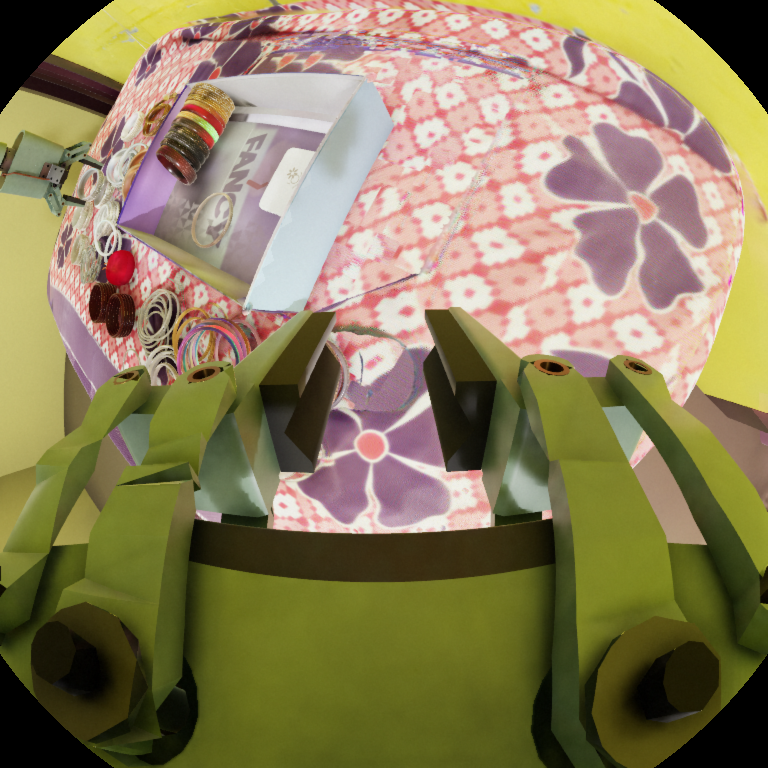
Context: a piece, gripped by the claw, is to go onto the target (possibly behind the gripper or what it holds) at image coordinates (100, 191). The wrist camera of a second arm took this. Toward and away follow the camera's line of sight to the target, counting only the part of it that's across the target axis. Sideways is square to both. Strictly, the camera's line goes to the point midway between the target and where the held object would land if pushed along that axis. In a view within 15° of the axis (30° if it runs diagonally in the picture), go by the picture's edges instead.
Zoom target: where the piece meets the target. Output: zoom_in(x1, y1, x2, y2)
zoom_in(50, 130, 150, 230)
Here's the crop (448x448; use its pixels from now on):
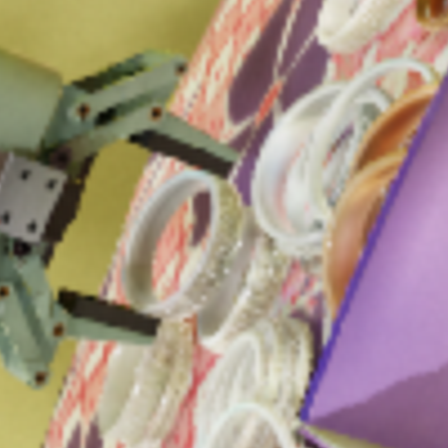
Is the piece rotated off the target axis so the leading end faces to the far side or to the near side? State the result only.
far side
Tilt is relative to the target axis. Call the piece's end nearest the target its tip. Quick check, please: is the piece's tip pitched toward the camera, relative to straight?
No
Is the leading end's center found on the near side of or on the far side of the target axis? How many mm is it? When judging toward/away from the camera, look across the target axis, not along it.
Hard to tell from this view: somewhere between 10.0 mm to the far side and 39.0 mm to the far side. I'd look again from closer, or from another side.
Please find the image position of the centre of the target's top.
(227, 274)
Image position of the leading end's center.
(195, 249)
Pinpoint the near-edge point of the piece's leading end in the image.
(236, 260)
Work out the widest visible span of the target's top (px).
152 px
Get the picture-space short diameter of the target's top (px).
41 px
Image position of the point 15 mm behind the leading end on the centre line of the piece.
(173, 242)
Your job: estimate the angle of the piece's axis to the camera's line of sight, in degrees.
50 degrees
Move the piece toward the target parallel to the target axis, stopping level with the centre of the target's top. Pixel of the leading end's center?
(221, 255)
